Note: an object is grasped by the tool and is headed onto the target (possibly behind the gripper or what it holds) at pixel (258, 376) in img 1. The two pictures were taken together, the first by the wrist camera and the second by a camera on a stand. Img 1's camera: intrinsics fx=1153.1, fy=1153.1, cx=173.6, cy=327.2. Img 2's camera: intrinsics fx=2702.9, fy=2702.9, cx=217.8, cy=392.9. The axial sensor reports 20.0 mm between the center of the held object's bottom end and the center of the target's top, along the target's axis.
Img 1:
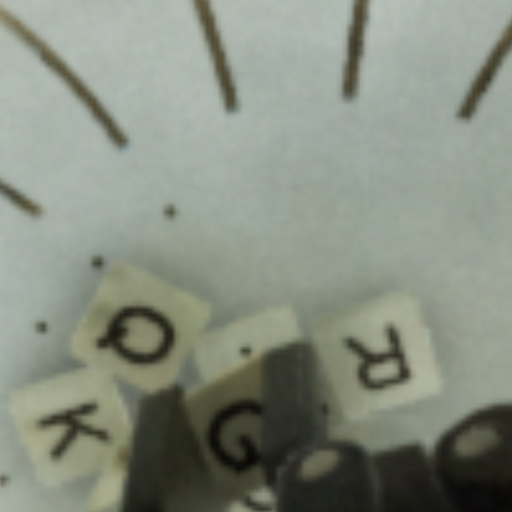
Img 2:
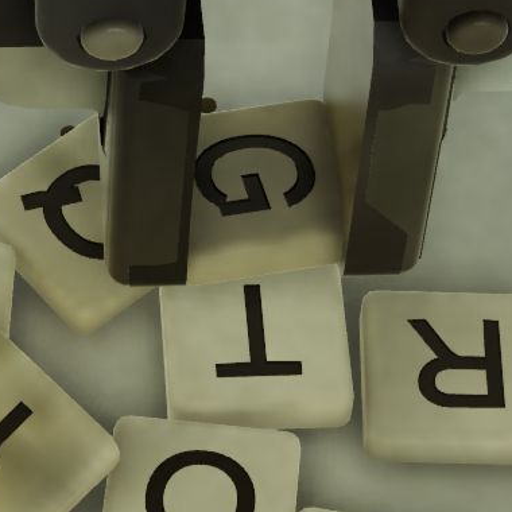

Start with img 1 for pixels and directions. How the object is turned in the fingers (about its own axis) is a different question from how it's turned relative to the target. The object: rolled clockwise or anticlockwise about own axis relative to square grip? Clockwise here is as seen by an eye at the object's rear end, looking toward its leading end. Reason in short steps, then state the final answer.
Across its leading end, its midline runs from [215, 374] to [277, 472]
Square in the fingers, that would run from [224, 370] to [268, 476]
So it's rolled about 10° anticlockwise
Final answer: Anticlockwise
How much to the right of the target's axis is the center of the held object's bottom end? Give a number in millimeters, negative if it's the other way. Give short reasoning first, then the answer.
Leading end at [246, 424], target at [258, 376]
Gap along the axis ≈ 20.0 mm
Pushed straight on, it lands at [249, 375]
Its miss has a component of 8.8 px to the left
Scale that way ≈ 5.74 px/mm
Offset = 8.8 / 5.74 = 1.5 mm
Final answer: -1.5
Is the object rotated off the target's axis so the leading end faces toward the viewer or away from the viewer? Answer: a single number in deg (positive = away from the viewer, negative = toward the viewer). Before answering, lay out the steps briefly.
Leading end at [246, 424]
10 mm back along its center line: [241, 444]
If it were straight, that would be at [245, 451]
The difference has a component of 7.3 px toward the viewer
At about 6.01 px/mm, that's 7.3 / 6.01 = 1.2 mm
Its rear end leans asin(1.2 / 10) = 7° that way, so its leading end points away from the viewer
Final answer: 7
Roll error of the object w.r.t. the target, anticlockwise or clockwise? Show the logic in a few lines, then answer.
Across its leading end, its midline runs from [215, 374] to [277, 472]
Matched to the target, that would run from [224, 370] to [268, 476]
So it's rolled about 10° anticlockwise
Final answer: Anticlockwise
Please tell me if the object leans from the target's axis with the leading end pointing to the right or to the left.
Right
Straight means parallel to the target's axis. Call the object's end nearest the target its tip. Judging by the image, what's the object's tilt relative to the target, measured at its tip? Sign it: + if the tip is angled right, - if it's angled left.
3°
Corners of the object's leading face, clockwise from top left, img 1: [165, 403], [265, 344], [328, 444], [228, 500]
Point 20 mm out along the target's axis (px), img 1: [256, 424]
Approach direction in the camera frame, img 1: [0.08, -0.34, 0.94]
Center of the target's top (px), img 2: [256, 330]
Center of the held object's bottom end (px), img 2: [253, 206]
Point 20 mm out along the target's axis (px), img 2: [268, 211]
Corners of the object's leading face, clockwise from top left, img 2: [136, 154], [321, 127], [373, 261], [180, 291]
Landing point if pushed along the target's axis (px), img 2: [242, 325]
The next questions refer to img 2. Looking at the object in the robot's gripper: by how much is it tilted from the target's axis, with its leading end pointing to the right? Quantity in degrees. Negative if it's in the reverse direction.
1
